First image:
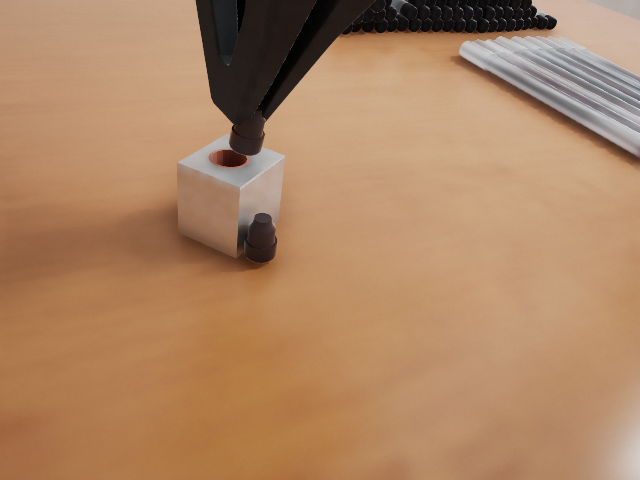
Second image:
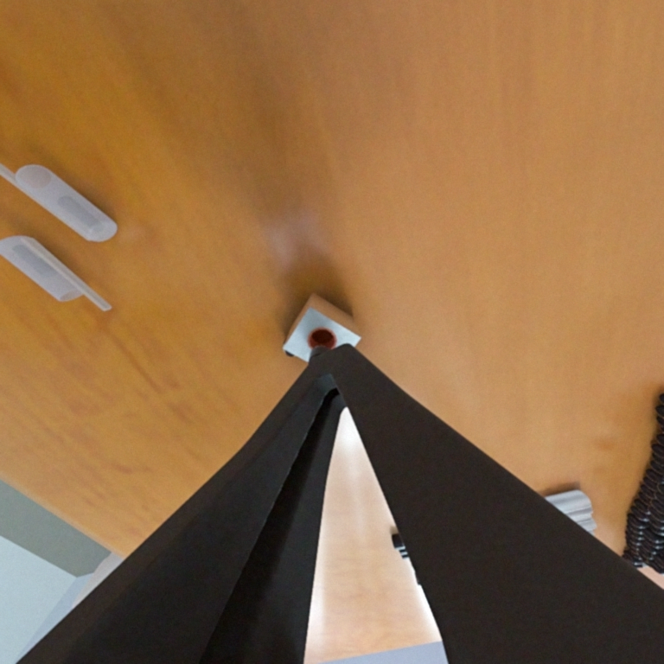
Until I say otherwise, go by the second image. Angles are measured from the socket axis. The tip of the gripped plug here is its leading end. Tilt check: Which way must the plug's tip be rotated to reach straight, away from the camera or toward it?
The tip must be rotated 8° away from the camera.
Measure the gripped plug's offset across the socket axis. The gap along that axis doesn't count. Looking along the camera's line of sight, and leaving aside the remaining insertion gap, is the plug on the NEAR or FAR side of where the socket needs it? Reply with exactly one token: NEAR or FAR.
FAR
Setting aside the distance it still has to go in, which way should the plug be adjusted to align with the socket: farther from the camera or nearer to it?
Nearer
